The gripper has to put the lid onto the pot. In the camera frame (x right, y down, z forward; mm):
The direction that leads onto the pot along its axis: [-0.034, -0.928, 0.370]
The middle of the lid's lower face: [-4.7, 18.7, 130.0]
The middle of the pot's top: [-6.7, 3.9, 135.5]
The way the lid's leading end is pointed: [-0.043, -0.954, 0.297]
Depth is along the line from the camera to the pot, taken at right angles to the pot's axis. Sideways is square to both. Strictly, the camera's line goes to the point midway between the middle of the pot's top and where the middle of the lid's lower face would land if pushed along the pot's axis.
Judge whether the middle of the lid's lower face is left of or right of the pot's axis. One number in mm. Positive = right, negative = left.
+1.5

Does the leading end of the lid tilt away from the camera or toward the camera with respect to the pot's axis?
Toward

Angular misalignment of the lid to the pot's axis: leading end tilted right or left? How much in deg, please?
Left, 0.7°
